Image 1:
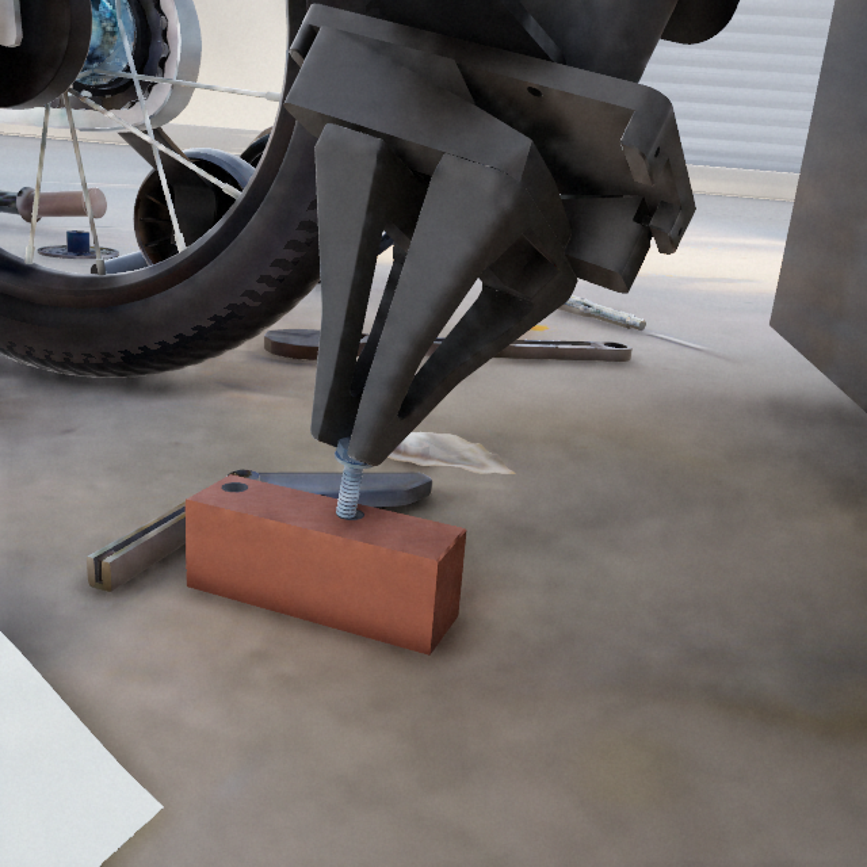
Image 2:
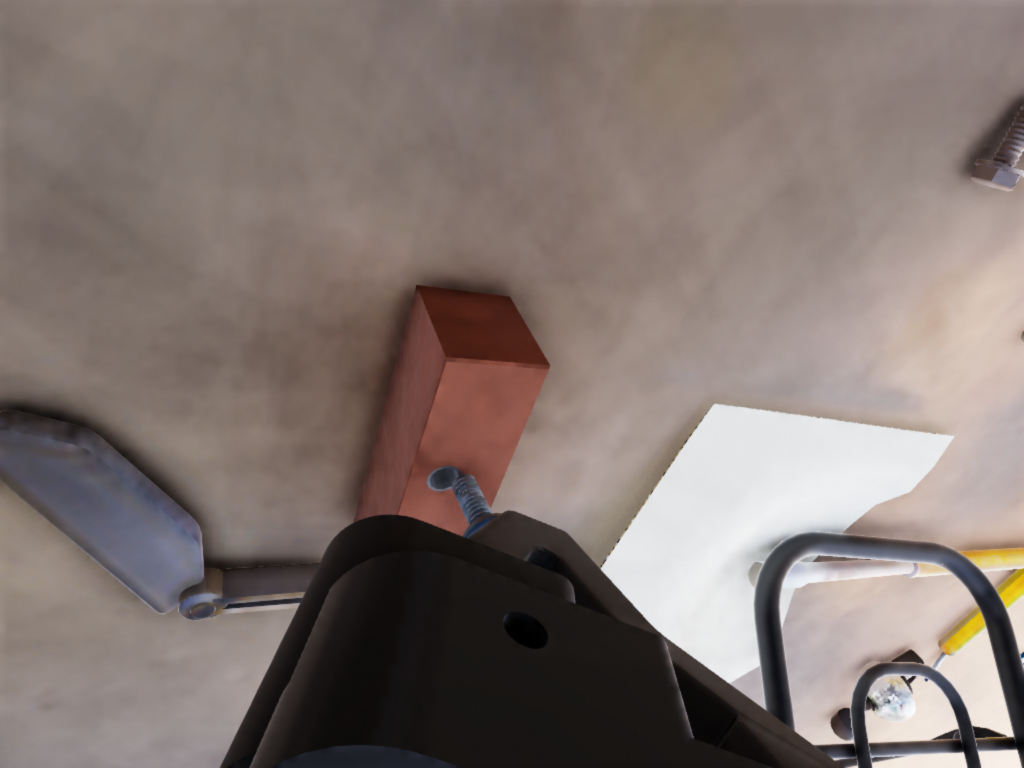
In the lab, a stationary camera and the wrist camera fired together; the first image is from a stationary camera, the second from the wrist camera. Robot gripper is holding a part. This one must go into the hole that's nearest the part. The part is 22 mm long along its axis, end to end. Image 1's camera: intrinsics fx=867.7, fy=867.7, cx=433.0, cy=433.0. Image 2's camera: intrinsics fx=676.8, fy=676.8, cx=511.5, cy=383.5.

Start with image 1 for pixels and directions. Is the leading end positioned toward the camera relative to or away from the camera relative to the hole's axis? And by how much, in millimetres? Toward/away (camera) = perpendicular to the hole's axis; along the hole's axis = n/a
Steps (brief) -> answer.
Image 1: leading end at (345, 513), hole at (350, 514)
Image 2: leading end at (463, 484), hole at (444, 478)
Let g be the gap along the axis, d the offset away from image 1's camera, and s the offset to the right in image 1
s ≈ -1.4 mm
In image 1 it looks 0.3 mm out along the axis: 0.91 g + 0.41 d = 0.3
In image 2 it looks 3.8 mm across the axis (right is positive): -1.0 d + 0.04 s = 3.8
Solving: g = 2.1 mm, d = -3.9 mm
Final answer: toward, 3.9 mm
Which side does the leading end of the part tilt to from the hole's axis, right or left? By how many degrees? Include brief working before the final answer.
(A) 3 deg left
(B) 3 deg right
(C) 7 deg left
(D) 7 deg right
Leading end at (345, 513)
10 mm back along its center line: (351, 481)
If it were straight, that would be at (347, 480)
The difference has a component of 4.2 px right
At about 3.58 px/mm, that's 4.2 / 3.58 = 1.2 mm
Its back end leans asin(1.2 / 10) = 7° that way, so its leading end points left
Final answer: C
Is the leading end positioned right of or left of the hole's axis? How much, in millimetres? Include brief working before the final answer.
Leading end at (345, 513), hole at (350, 514)
Gap along the axis ≈ 2.1 mm
Pushed straight in, it lands at (345, 519)
Its miss has a component of 4.9 px left
Scale that way ≈ 3.5 px/mm
Offset = 4.9 / 3.5 = 1.4 mm
Final answer: left, 1.4 mm
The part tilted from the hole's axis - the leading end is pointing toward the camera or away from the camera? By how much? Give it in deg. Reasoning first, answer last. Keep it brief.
Leading end at (345, 513)
10 mm back along its center line: (351, 481)
If it were straight, that would be at (347, 480)
The difference has a component of 0.9 px toward the camera
At about 1.34 px/mm, that's 0.9 / 1.34 = 0.7 mm
Its back end leans asin(0.7 / 10) = 4° that way, so its leading end points away from the camera
Final answer: away, 4 deg
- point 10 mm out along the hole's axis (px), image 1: (352, 482)
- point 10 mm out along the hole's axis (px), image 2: (454, 511)
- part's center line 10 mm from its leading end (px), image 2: (477, 512)
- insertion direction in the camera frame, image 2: [-0.31, -0.61, 0.73]
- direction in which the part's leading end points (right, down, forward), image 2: [-0.36, -0.50, 0.79]
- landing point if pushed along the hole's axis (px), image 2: (461, 477)
